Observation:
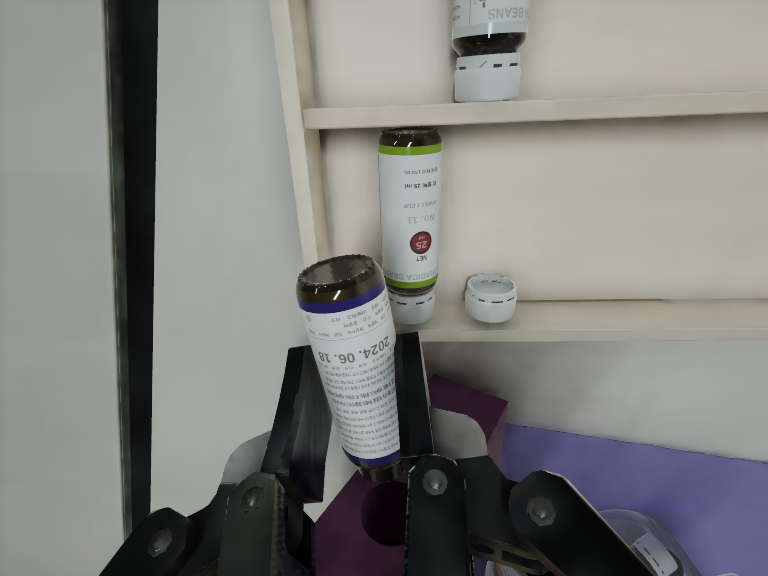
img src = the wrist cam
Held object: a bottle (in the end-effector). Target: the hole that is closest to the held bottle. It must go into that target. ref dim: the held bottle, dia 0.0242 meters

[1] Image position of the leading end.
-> [384, 458]
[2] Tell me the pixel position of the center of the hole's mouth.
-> [393, 511]
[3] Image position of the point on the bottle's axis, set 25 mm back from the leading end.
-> [369, 400]
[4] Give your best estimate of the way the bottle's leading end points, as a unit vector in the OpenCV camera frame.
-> [0.18, 0.89, 0.41]
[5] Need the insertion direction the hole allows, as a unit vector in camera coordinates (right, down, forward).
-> [0.04, 0.88, 0.47]
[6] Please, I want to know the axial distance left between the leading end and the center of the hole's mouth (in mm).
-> 30
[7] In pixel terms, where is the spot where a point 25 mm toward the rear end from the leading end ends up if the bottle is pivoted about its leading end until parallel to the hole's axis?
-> [380, 403]
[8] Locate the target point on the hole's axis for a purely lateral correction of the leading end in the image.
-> [390, 455]
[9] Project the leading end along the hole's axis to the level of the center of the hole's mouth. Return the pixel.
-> [387, 514]
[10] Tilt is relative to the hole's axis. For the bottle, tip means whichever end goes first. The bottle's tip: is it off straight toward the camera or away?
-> Toward, by 4°.
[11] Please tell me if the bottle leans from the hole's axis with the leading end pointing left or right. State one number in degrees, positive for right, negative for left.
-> 8
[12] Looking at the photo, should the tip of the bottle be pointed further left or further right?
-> It should be pointed further left.
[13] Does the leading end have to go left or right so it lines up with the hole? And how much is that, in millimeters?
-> 2 mm right
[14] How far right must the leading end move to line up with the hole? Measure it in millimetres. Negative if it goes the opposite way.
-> 2
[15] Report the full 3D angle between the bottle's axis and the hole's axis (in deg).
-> 9
